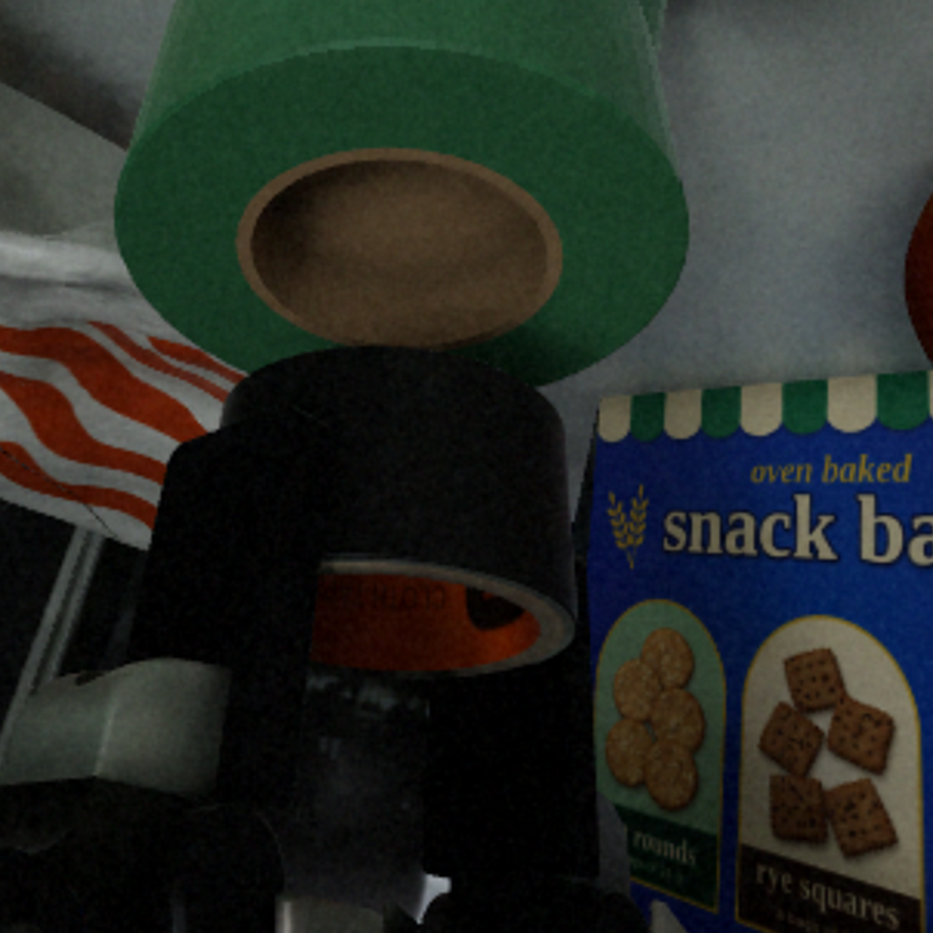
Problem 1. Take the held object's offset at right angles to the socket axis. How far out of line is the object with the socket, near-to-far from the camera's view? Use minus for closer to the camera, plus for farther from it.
-3 mm

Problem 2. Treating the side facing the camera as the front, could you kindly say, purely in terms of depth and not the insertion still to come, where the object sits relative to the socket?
In front of it

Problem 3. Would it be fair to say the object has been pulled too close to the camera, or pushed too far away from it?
pulled

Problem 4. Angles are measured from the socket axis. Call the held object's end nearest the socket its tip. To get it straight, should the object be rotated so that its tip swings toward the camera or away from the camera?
Away from the camera

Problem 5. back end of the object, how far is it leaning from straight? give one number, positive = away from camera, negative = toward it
+2.9°

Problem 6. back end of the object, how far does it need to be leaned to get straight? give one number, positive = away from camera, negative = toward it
-2.9°
